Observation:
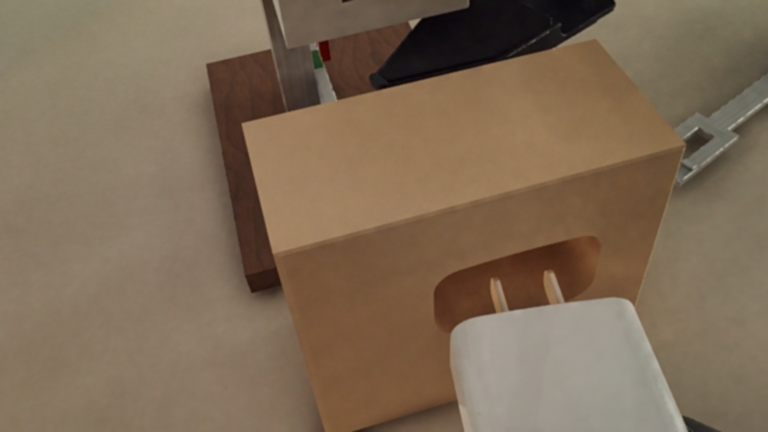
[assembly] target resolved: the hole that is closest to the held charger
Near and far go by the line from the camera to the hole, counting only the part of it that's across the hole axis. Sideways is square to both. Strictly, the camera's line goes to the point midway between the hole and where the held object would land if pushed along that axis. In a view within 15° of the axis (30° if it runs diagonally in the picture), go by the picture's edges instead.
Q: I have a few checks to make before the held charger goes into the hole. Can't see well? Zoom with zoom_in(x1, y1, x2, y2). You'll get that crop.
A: zoom_in(380, 80, 730, 430)
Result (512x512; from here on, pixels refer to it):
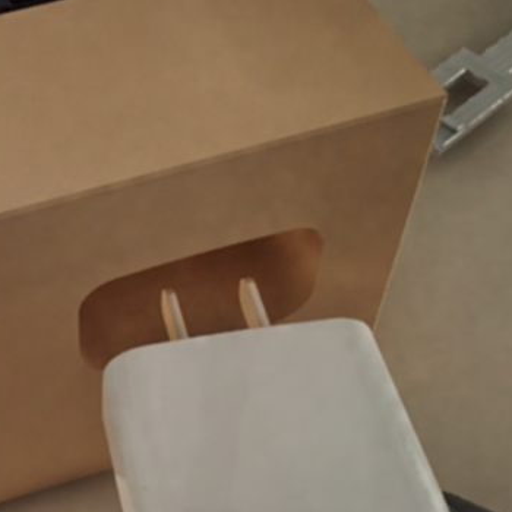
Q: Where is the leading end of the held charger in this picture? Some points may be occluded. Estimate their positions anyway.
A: (205, 289)
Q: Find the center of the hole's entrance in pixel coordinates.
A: (200, 301)
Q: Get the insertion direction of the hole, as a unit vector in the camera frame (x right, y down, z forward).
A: [-0.28, -0.70, 0.66]
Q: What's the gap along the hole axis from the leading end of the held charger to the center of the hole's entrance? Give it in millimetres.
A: 2.8 mm
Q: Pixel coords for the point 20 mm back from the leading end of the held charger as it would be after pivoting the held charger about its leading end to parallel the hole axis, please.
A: (258, 391)
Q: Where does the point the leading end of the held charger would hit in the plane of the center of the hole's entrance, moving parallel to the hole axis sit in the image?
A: (198, 276)
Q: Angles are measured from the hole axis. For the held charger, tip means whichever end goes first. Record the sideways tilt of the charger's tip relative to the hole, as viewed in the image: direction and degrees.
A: Right, 8°
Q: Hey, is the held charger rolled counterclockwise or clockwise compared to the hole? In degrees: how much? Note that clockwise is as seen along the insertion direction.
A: 1° clockwise
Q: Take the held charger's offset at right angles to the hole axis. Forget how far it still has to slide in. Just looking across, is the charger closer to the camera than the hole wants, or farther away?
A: closer
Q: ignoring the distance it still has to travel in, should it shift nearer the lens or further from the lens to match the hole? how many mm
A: further from the lens, 7.1 mm
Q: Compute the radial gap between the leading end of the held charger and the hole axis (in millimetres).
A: 7.2
